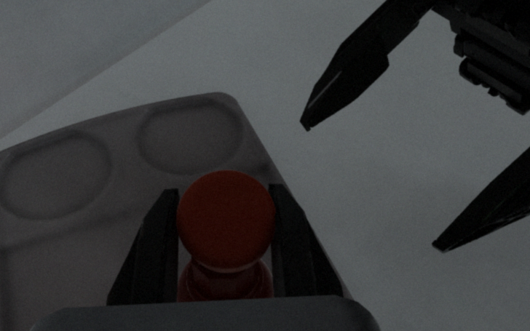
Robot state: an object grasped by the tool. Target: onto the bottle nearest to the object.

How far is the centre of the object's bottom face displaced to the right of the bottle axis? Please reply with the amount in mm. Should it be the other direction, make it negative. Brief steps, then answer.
Leading end at (227, 227), bottle at (223, 250)
Gap along the axis ≈ 19.7 mm
Pushed straight on, it lands at (229, 256)
Its miss has a component of 5.6 px right
Scale that way ≈ 2.68 px/mm
Offset = 5.6 / 2.68 = 2.1 mm
Final answer: 2.1

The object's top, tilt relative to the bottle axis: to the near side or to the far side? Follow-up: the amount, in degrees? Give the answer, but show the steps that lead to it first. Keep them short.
If it were straight, the object would be seen about 33° from end-on
It's seen about 9° from end-on
Its top leans 33 - 9 = 24° to the near side, so its leading end points to the far side
Final answer: Near side, 24°

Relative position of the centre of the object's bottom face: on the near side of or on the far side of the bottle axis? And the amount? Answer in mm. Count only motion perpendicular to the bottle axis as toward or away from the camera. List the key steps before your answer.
Leading end at (227, 227), bottle at (223, 250)
Gap along the axis ≈ 19.7 mm
Pushed straight on, it lands at (229, 256)
Its miss has a component of 7.1 px to the near side
Scale that way ≈ 2.34 px/mm
Offset = 7.1 / 2.34 = 3.0 mm
Final answer: Near side, 3.0 mm

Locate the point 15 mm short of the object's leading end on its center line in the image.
(226, 219)

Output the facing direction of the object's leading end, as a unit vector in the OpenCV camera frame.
[0.02, 0.26, 0.96]

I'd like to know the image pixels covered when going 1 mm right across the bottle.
2.7

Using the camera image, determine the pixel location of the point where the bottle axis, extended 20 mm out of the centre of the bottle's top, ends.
(220, 220)

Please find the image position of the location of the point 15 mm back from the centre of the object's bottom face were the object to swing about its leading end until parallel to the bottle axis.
(225, 201)
